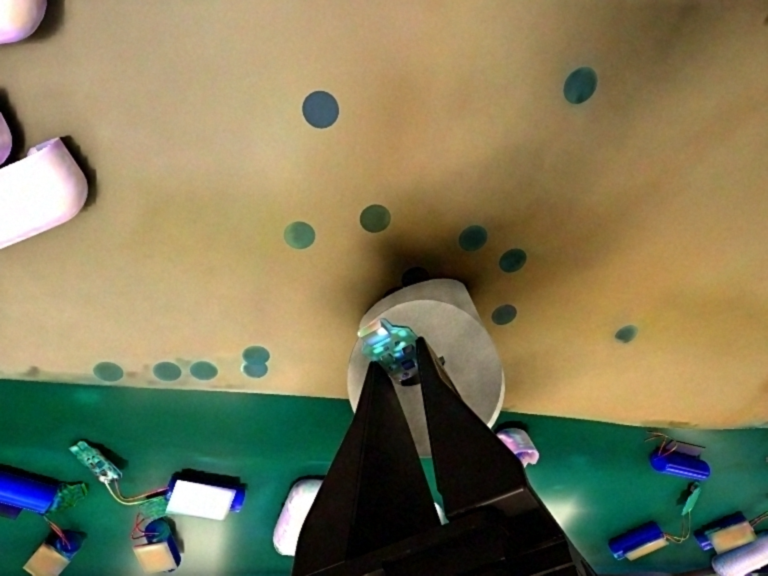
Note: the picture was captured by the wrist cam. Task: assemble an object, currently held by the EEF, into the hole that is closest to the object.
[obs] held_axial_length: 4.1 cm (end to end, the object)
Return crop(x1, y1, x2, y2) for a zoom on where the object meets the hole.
crop(300, 290, 480, 470)
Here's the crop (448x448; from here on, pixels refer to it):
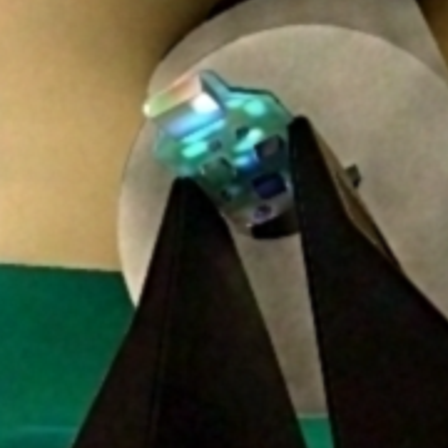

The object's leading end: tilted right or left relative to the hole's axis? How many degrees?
Right, 14 deg

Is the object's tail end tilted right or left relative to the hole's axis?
Left

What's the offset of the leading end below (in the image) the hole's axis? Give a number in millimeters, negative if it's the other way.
+1.9

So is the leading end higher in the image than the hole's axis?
No

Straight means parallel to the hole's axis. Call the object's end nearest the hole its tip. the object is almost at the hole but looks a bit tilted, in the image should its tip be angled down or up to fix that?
its tip should be angled up.
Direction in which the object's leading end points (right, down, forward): [0.49, 0.54, 0.69]

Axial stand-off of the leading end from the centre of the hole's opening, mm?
Unclear from nearly end-on: roughly 7 to 30 mm. A look from the side would settle it.
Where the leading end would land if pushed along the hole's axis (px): (318, 219)
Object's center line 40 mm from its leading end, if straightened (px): (235, 168)
